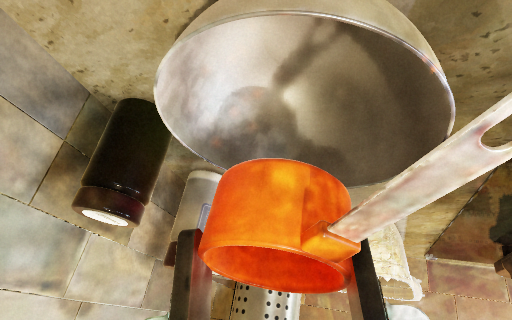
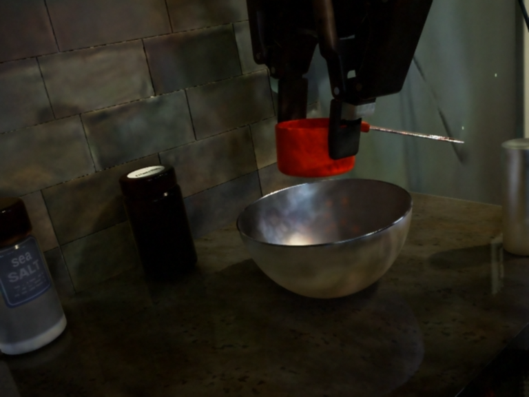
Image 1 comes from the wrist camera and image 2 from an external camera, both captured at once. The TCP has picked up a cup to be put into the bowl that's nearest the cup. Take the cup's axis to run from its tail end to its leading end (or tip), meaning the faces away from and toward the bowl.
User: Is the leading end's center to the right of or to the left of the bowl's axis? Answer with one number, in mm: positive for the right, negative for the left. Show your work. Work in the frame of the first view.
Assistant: Leading end at [283, 192], bowl at [291, 134]
Gap along the axis ≈ 27.4 mm
Pushed straight in, it lands at [291, 134]
Its miss has a component of 0.1 px to the right
Scale that way ≈ 2.28 px/mm
Offset = 0.1 / 2.28 = 0.0 mm
So: 0.0

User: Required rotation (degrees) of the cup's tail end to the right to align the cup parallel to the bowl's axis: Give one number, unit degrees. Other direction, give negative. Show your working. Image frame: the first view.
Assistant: Leading end at [283, 192]
30 mm back along its center line: [272, 267]
If it were straight, that would be at [272, 269]
The difference has a component of 0.0 px to the left
At about 2.85 px/mm, that's 0.0 / 2.85 = 0.0 mm
Its tail end leans asin(0.0 / 30) = 0° that way
So: 0

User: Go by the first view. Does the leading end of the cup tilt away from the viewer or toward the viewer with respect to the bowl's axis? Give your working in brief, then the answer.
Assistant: If it were straight, the cup would be seen about 68° from end-on
It's seen about 61° from end-on
Its tail end leans 68 - 61 = 7° toward the viewer, so its leading end points away from the viewer
So: away
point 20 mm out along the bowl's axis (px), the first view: [285, 175]
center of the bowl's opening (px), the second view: [321, 207]
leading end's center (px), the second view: [316, 169]
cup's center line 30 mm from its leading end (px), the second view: [314, 125]
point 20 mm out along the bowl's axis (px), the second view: [317, 180]
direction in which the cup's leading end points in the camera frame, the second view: [0.06, 0.96, 0.27]
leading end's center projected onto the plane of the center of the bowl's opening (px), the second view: [321, 207]
